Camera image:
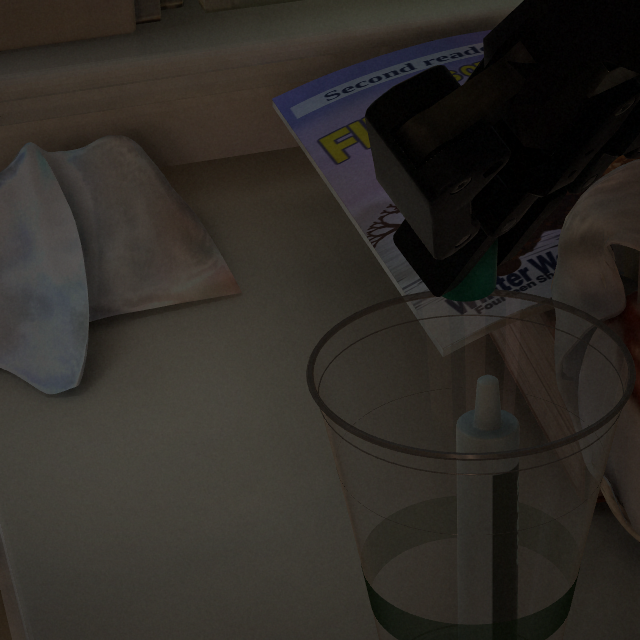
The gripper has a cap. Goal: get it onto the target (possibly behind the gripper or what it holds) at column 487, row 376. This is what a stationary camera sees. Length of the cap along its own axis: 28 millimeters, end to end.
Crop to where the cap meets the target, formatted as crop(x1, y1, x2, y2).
crop(370, 220, 570, 420)
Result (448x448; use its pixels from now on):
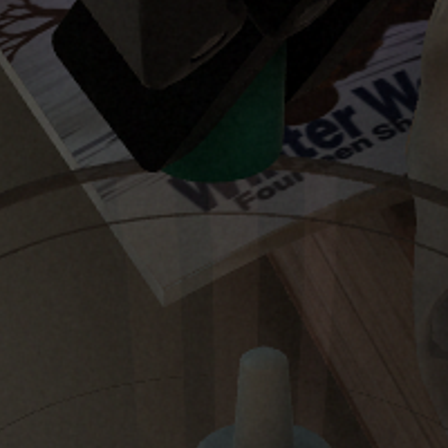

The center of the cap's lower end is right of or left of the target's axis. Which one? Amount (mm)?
6 mm left

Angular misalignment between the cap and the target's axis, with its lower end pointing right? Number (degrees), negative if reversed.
1

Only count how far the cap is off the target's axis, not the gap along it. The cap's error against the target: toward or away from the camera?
Away

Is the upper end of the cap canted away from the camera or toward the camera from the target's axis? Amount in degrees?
1° away
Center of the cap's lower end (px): (213, 152)
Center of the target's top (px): (264, 350)
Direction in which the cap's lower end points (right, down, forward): [0.06, 0.88, 0.47]
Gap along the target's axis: 26 mm
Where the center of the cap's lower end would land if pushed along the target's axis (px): (214, 329)
